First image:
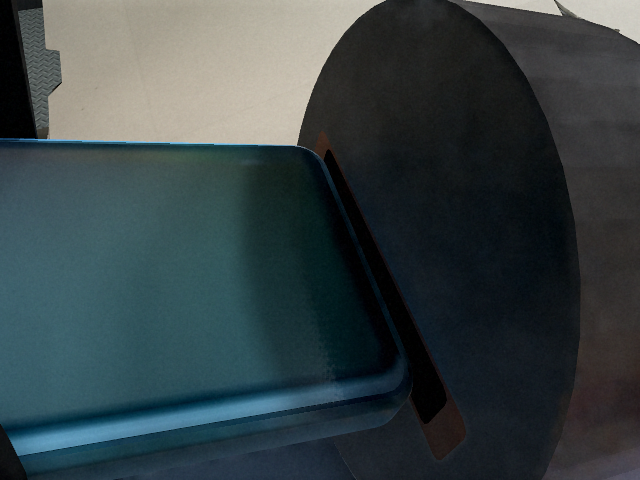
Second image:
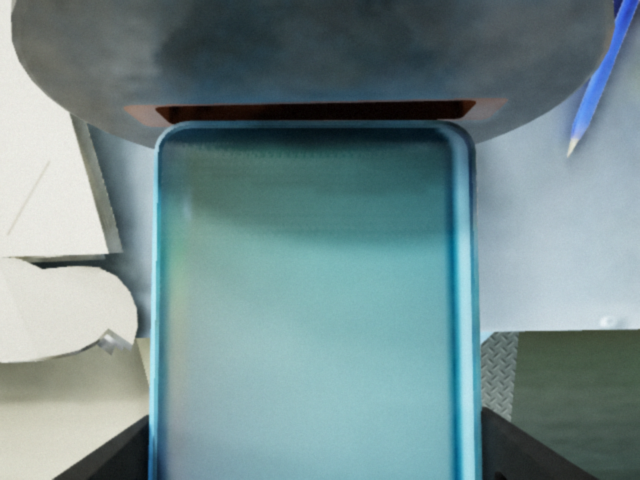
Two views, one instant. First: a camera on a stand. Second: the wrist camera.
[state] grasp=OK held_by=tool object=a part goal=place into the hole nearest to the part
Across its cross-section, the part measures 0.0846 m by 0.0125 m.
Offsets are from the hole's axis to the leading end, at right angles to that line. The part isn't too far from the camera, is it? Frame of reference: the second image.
No, it isn't.
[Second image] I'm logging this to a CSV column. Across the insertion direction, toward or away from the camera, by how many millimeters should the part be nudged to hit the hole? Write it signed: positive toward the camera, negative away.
-1.7
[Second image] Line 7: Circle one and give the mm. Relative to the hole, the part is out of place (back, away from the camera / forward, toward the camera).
Forward, toward the camera, 1.7 mm
